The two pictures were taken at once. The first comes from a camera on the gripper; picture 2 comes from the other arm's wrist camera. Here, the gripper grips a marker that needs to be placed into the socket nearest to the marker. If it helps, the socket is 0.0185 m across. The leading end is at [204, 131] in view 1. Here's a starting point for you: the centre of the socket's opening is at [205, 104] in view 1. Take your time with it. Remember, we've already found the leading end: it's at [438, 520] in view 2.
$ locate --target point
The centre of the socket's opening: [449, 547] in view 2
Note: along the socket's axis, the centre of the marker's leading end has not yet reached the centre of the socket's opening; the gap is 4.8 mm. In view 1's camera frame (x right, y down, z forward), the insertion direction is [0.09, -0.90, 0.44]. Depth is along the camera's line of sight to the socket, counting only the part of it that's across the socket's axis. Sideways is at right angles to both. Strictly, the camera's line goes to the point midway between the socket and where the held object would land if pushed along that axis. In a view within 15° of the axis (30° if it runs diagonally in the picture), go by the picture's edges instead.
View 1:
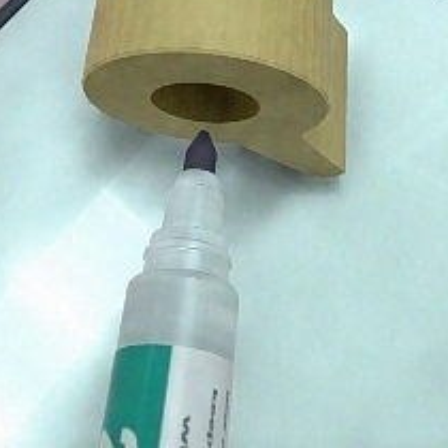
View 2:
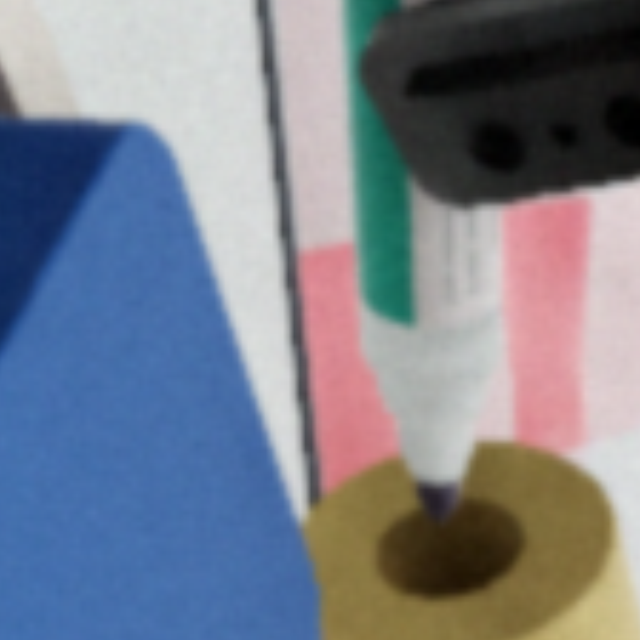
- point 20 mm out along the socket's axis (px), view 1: [192, 224]
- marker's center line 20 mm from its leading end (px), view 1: [189, 248]
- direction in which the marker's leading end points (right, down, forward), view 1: [0.09, -0.79, 0.61]
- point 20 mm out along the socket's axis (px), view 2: [409, 422]
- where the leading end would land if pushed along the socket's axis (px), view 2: [448, 549]
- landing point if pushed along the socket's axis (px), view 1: [207, 104]

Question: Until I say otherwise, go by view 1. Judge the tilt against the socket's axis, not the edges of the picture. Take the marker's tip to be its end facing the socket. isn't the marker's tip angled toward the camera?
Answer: no

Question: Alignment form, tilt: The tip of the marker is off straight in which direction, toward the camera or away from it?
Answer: The tip is off straight by 11.8° away from the camera.

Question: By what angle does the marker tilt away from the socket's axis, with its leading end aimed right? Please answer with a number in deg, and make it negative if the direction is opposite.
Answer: 1.2

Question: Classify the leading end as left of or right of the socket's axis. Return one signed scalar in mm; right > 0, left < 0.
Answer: 0.4
